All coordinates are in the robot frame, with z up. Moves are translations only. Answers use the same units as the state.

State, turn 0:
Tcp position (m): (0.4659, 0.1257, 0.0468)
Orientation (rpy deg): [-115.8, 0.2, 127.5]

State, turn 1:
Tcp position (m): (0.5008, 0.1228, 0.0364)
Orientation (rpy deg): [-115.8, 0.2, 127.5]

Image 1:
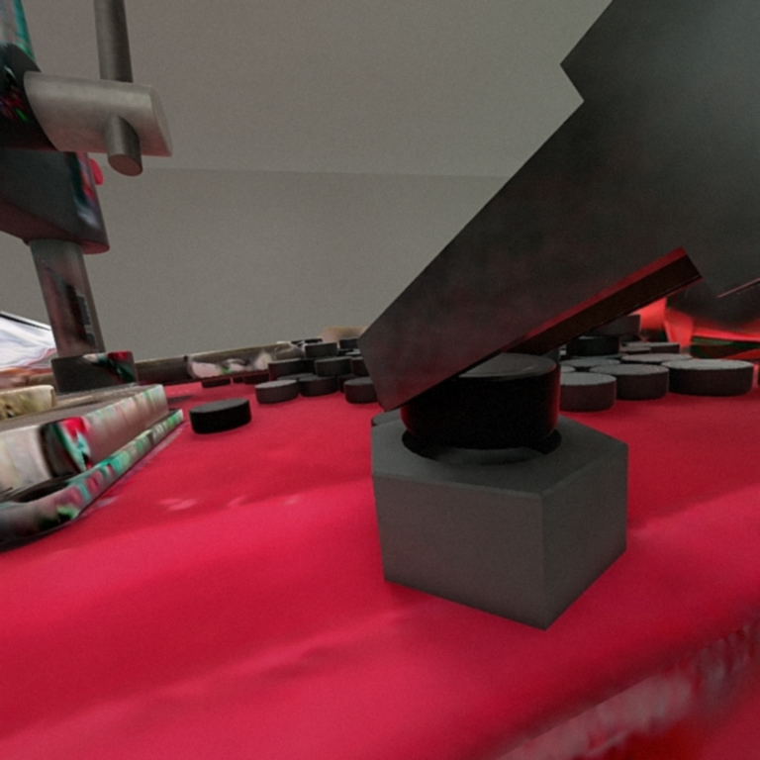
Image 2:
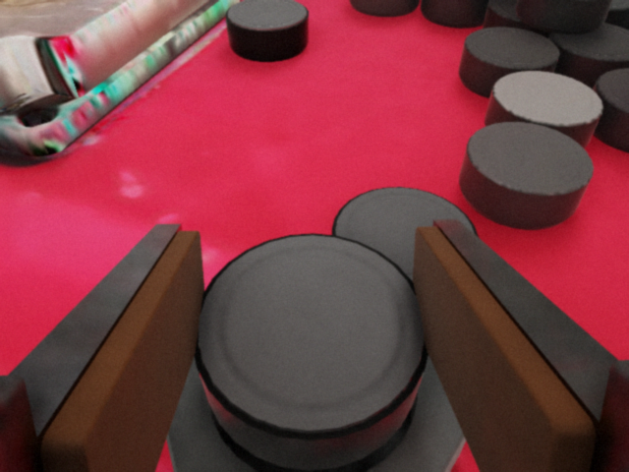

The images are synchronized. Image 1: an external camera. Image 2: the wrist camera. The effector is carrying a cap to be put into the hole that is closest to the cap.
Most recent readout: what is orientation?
[-115.8, 0.2, 127.5]
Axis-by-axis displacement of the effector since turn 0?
(0.0349, -0.0029, -0.0104)
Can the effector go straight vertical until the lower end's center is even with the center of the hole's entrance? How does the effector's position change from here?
(0.0000, 0.0000, -0.0032)
